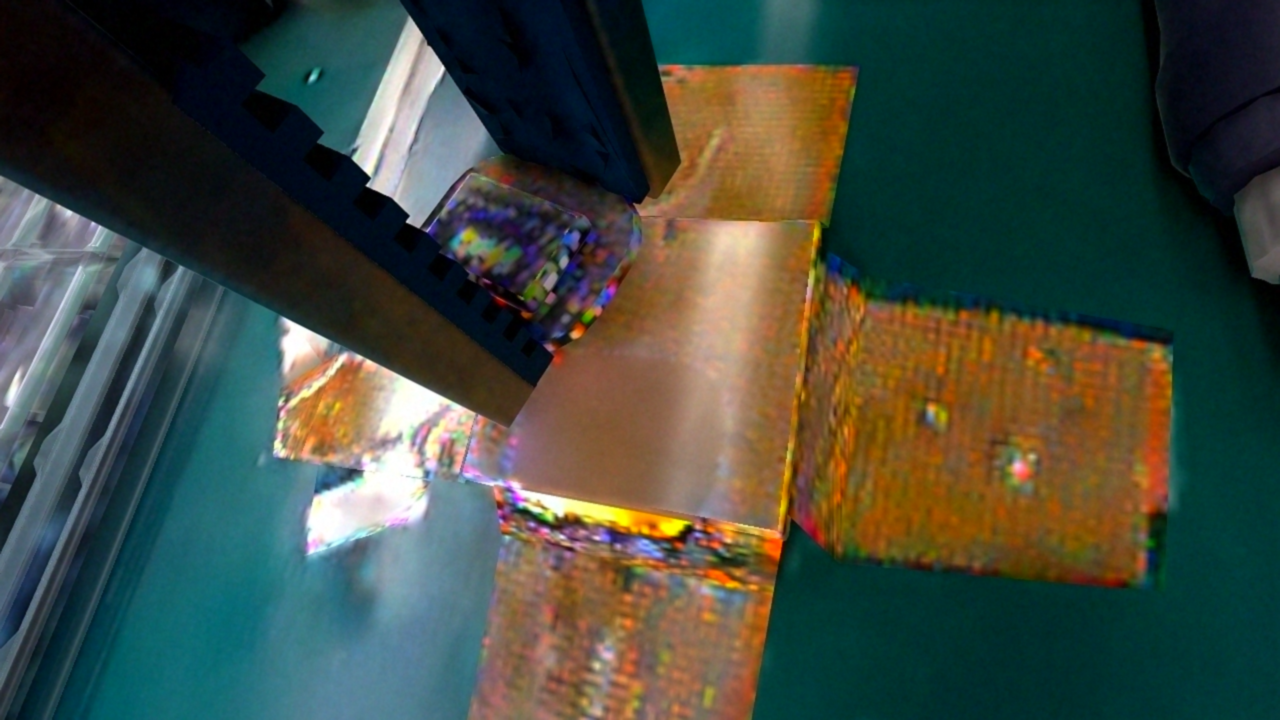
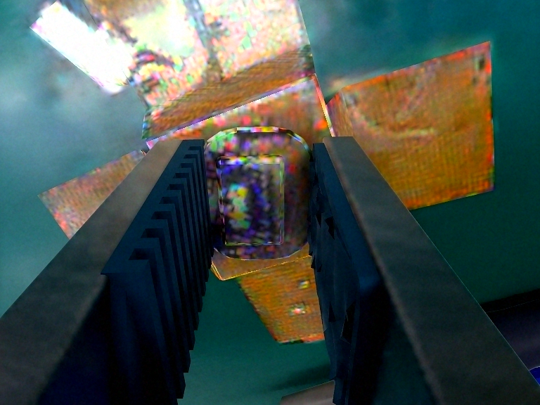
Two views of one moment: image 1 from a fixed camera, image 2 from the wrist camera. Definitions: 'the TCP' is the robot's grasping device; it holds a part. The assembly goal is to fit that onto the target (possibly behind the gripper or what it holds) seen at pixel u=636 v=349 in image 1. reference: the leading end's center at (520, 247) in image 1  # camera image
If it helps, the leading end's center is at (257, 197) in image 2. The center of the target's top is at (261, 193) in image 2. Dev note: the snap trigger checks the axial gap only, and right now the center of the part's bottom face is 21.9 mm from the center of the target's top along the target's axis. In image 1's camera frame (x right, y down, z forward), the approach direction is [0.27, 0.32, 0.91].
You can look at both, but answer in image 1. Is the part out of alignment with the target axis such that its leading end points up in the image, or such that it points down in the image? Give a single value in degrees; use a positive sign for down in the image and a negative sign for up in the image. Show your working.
Leading end at (520, 247)
10 mm back along its center line: (476, 194)
If it were straight, that would be at (475, 199)
The difference has a component of 5.0 px up in the image
At about 8.24 px/mm, that's 5.0 / 8.24 = 0.6 mm
Its rear end leans asin(0.6 / 10) = 3° that way, so its leading end points down in the image
Final answer: 3
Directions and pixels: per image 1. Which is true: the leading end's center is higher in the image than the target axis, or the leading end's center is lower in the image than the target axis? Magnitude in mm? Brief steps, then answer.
Leading end at (520, 247), target at (636, 349)
Gap along the axis ≈ 21.9 mm
Pushed straight on, it lands at (585, 318)
Its miss has a component of 36.5 px up in the image
Scale that way ≈ 6.2 px/mm
Offset = 36.5 / 6.2 = 5.9 mm
Final answer: Higher, 5.9 mm
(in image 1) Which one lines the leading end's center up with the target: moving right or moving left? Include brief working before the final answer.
Leading end at (520, 247), target at (636, 349)
Gap along the axis ≈ 21.9 mm
Pushed straight on, it lands at (585, 318)
Its miss has a component of 51.3 px left
Scale that way ≈ 6.38 px/mm
Offset = 51.3 / 6.38 = 8.0 mm
Final answer: Right
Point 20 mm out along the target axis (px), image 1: (587, 290)
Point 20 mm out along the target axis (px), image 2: (255, 234)
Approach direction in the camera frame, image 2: [0.04, -0.47, 0.88]
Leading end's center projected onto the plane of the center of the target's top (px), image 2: (263, 158)
